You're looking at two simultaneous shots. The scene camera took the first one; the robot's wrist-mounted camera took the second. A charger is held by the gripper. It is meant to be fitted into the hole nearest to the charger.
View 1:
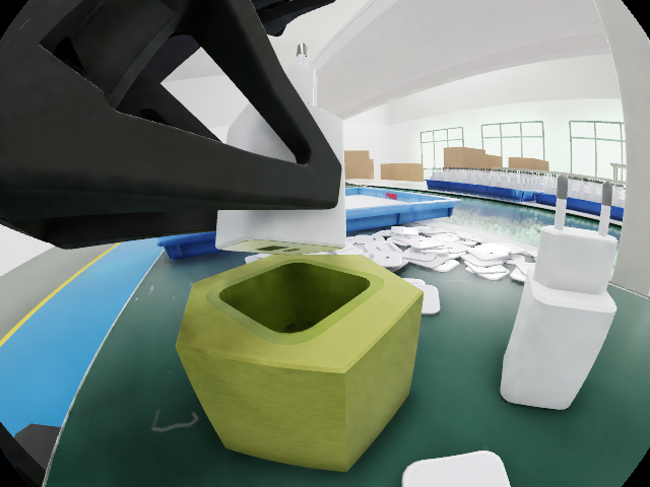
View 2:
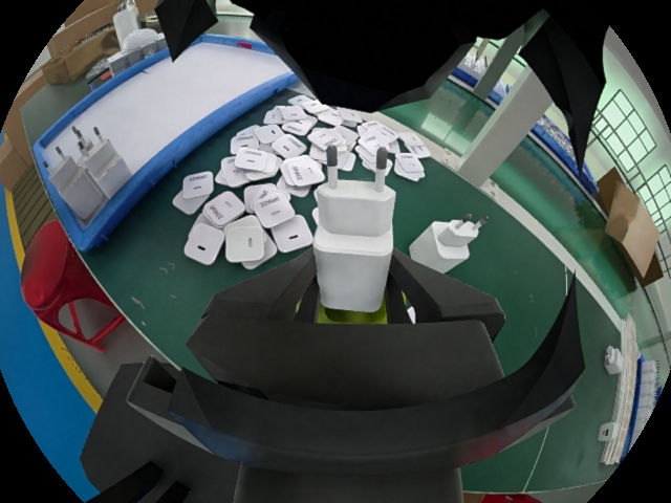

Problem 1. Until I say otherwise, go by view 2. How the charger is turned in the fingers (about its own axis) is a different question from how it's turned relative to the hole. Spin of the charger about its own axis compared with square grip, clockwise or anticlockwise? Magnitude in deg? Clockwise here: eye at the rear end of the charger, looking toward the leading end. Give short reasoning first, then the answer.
Across its leading end, its midline runs from x=323, y=283 to x=381, y=288
Square in the fingers, that would run from x=323, y=285 to x=381, y=286
So it's rolled about 6° clockwise
So: 6 degrees clockwise

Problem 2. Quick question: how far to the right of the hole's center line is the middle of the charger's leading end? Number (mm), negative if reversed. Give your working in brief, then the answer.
Leading end at x=352, y=286, hole at x=355, y=292
Gap along the axis ≈ 11.9 mm
Pushed straight in, it lands at x=347, y=291
Its miss has a component of 8.2 px to the left
Scale that way ≈ 1.58 px/mm
Offset = 8.2 / 1.58 = 5.2 mm
So: -5.2

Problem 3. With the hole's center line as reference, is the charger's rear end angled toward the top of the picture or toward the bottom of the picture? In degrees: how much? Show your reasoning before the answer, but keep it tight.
Leading end at x=352, y=286
50 mm back along its center line: x=355, y=214
If it were straight, that would be at x=386, y=248
The difference has a component of 36.9 px toward the top of the picture
At about 2.17 px/mm, that's 36.9 / 2.17 = 17.0 mm
Its rear end leans asin(17.0 / 50) = 20° that way, so its leading end points toward the bottom of the picture
So: 20 degrees up

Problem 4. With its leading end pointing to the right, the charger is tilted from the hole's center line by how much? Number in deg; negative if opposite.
12

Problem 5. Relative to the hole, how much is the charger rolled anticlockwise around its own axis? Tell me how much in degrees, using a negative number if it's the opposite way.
-9

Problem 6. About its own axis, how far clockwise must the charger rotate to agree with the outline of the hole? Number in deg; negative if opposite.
-9
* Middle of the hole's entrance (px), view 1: x=293, y=288
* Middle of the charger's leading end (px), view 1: x=277, y=249
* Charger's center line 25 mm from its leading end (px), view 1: x=280, y=173
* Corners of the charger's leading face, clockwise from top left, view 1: x=211, y=249, x=249, y=238, x=354, y=248, x=293, y=255
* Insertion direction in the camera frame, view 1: [0.06, 0.96, 0.27]
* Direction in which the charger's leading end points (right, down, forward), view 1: [0.00, 0.99, -0.13]
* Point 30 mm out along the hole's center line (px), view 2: x=371, y=276
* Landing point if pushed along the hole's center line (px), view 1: x=282, y=284

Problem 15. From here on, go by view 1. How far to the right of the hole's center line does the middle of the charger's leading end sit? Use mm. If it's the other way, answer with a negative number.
-3.4

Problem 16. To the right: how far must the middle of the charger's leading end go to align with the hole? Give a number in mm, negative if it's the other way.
3.4

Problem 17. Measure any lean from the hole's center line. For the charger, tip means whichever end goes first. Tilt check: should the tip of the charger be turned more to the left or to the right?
right

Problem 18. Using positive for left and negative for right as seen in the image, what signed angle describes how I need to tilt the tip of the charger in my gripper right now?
-7°
